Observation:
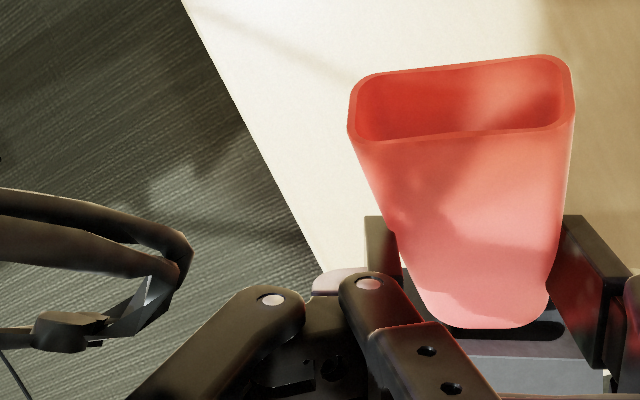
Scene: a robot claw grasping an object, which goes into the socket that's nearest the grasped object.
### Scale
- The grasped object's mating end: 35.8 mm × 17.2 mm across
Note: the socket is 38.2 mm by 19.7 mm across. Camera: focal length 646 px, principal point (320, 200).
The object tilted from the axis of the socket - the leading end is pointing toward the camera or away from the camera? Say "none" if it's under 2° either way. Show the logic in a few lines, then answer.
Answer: If it were straight, the object would be seen about 43° from end-on
It's seen about 22° from end-on
Its tail end leans 43 - 22 = 21° toward the camera, so its leading end points away from the camera
Answer: away
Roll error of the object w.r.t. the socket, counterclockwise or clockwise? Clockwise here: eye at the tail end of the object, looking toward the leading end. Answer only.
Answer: counterclockwise
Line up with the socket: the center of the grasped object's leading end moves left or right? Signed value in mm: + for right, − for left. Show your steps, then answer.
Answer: Leading end at (487, 308), socket at (502, 316)
Gap along the axis ≈ 4.6 mm
Pushed straight in, it lands at (488, 318)
Its miss has a component of 13.5 px left
Scale that way ≈ 3.15 px/mm
Offset = 13.5 / 3.15 = 4.3 mm
Answer: 4.3
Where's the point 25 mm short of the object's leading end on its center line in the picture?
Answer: (482, 275)
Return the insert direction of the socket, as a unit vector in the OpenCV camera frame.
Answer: [0.25, 0.78, 0.57]
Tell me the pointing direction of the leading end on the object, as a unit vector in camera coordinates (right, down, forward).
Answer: [0.27, 0.52, 0.81]
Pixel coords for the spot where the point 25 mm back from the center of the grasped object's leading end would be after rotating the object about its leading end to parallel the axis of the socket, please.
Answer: (478, 251)
